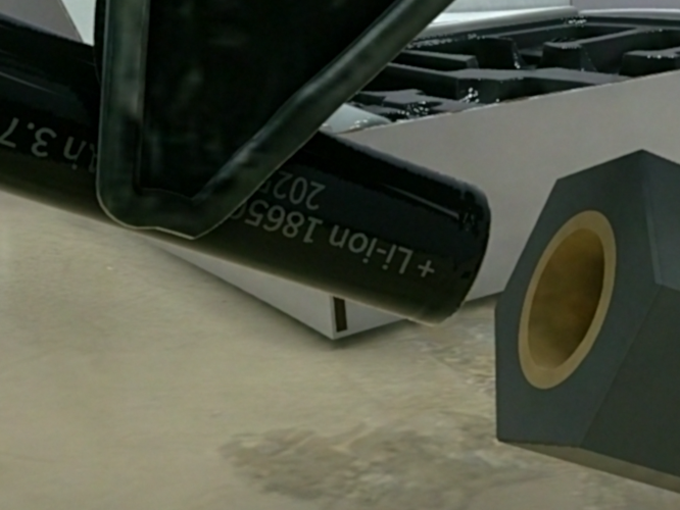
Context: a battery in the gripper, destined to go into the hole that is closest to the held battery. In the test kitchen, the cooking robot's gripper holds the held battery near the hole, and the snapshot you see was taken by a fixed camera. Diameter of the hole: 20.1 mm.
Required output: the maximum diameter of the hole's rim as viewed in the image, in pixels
148 px
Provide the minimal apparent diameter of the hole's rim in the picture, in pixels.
65 px
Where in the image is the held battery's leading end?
(463, 258)
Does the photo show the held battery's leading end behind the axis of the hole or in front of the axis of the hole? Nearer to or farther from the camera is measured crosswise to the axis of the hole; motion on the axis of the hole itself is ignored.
In front
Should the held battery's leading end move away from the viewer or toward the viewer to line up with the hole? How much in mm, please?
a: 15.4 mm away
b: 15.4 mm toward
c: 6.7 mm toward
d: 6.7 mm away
d
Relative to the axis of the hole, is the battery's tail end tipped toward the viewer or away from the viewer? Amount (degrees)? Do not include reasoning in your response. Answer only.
Toward, 1 deg
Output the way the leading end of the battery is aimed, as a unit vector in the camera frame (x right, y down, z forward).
[0.87, 0.33, 0.35]
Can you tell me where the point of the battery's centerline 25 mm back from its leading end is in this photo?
(277, 193)
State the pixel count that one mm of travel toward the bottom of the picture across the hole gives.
7.3
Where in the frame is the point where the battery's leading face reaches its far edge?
(439, 250)
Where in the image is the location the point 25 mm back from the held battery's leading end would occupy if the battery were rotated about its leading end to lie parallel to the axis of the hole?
(276, 194)
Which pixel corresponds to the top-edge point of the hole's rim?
(588, 228)
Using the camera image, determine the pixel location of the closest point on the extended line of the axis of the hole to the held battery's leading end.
(444, 256)
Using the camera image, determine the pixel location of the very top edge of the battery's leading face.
(487, 190)
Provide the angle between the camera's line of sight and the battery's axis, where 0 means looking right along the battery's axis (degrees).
69 deg
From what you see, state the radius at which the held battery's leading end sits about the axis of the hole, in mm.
6.7 mm
